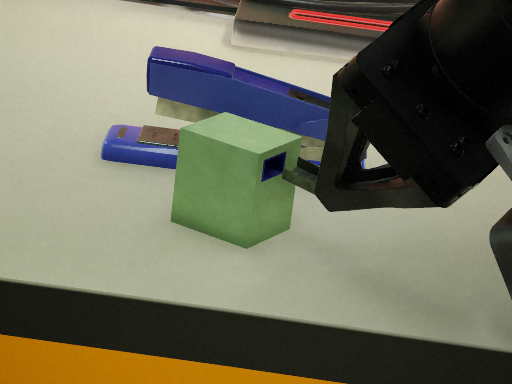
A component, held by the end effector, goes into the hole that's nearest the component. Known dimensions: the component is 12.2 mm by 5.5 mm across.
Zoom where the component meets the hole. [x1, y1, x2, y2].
[240, 120, 340, 220]
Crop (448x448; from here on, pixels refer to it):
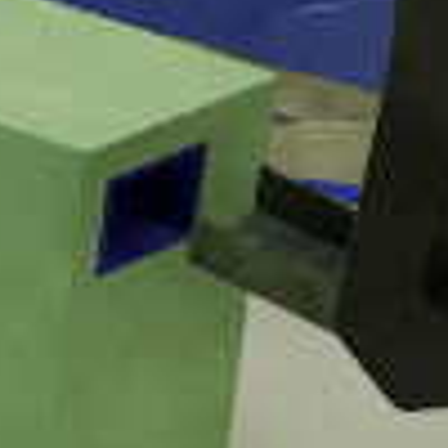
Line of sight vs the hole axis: 61°

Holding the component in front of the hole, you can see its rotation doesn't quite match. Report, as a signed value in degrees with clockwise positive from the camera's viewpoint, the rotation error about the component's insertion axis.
-13 degrees

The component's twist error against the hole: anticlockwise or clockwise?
The twist error is anticlockwise.
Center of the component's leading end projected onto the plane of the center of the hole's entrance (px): (167, 193)
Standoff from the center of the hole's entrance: 6.7 mm

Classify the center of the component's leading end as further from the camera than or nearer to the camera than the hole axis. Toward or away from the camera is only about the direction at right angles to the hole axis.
Further

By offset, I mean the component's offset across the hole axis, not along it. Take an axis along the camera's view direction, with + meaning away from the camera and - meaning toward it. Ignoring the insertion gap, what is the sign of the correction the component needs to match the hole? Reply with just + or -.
-
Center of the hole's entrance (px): (151, 208)
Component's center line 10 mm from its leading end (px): (311, 255)
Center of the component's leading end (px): (225, 212)

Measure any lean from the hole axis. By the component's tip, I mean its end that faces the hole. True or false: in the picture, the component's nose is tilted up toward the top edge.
True

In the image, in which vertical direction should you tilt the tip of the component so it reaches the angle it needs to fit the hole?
Down
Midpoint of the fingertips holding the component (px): (430, 311)
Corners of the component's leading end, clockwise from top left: (194, 216), (263, 162), (256, 208), (186, 263)
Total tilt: 9°
